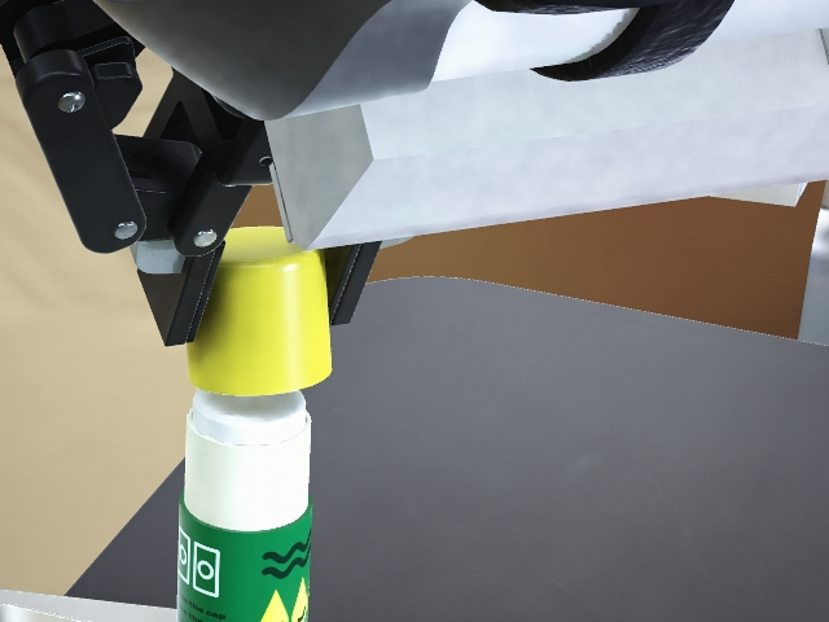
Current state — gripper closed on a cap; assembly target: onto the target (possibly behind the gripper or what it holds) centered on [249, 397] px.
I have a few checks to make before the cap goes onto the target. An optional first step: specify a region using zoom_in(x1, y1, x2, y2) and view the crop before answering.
zoom_in(160, 220, 440, 500)
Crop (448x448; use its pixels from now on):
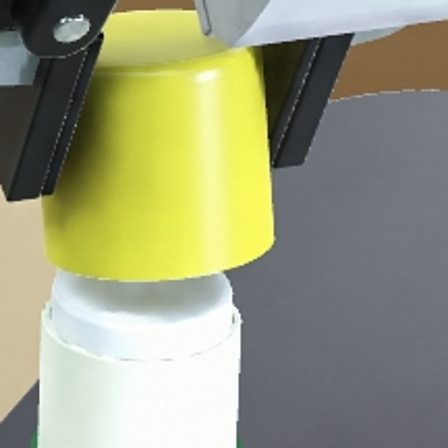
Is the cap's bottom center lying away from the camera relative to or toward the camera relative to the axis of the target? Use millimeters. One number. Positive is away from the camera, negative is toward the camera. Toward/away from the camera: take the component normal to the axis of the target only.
1.9
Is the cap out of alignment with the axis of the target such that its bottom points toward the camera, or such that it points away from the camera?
Toward
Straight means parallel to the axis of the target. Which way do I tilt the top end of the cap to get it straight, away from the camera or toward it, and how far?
Toward the camera, 9 degrees
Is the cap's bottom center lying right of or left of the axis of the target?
Right
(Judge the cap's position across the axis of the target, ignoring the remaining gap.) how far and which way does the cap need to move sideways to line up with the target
2.1 mm left
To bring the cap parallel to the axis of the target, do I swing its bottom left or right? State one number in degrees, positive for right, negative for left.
-6
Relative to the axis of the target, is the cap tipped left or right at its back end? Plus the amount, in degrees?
Left, 6°
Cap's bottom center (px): [159, 246]
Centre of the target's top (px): [142, 283]
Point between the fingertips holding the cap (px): [129, 135]
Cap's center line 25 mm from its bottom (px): [148, 69]
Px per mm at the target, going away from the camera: 3.3
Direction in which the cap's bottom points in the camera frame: [0.05, 0.96, 0.29]
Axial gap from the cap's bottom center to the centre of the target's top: 4.9 mm
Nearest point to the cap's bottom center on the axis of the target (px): [143, 251]
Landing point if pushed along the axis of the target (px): [158, 278]
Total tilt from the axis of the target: 10°
